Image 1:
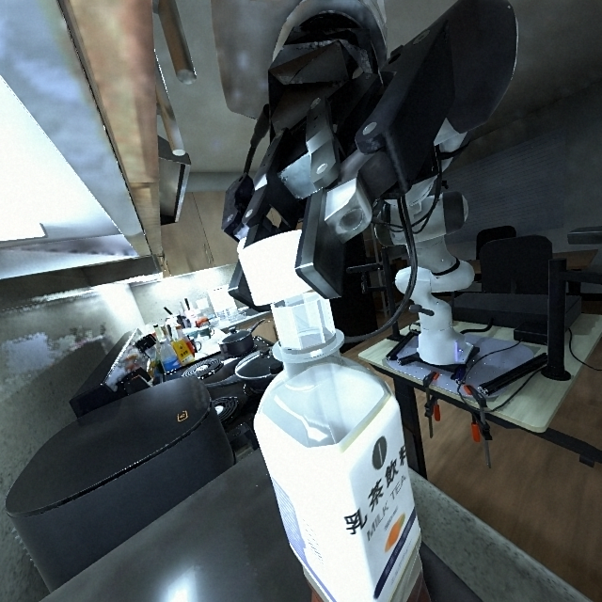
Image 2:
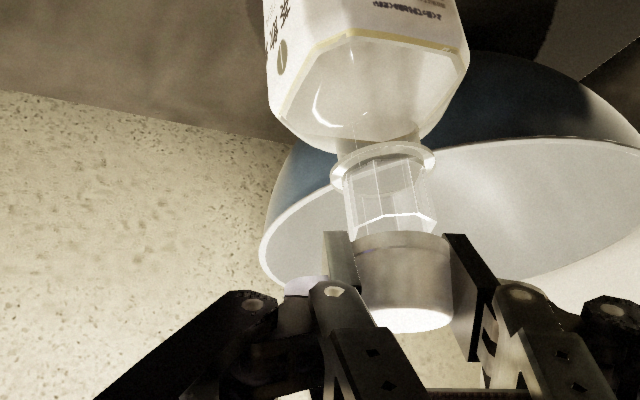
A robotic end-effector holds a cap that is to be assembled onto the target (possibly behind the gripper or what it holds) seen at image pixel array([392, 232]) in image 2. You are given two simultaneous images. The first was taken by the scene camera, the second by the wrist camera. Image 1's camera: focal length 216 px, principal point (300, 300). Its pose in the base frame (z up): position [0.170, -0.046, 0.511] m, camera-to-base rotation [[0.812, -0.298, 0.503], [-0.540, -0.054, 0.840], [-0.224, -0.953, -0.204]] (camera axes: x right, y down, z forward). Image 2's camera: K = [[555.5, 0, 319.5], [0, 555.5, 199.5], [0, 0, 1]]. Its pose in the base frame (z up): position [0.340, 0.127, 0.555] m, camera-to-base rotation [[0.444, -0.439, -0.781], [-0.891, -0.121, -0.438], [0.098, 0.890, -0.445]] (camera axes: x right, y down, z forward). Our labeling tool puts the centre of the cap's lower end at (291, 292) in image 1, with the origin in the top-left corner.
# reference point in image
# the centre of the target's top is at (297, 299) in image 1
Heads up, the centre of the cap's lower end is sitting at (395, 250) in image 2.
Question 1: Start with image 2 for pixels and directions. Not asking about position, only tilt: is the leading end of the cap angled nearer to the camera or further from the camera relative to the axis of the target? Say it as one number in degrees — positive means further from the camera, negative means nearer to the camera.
1
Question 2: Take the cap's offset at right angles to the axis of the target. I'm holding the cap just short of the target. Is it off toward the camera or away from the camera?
It's off away from the camera.
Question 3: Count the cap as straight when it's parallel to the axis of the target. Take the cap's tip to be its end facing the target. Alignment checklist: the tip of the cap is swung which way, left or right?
right
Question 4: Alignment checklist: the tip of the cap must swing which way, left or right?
left
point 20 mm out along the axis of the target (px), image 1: (287, 254)
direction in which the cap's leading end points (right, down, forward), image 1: [0.30, 0.94, 0.15]
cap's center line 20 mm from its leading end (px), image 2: (399, 316)
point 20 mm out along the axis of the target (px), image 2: (403, 297)
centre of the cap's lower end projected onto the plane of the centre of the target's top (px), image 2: (393, 237)
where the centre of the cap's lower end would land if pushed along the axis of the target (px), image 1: (294, 302)
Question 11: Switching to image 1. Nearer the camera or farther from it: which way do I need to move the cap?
Farther from it.
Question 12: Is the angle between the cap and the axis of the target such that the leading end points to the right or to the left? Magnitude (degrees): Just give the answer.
right, 5°
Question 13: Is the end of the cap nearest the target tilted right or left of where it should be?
right
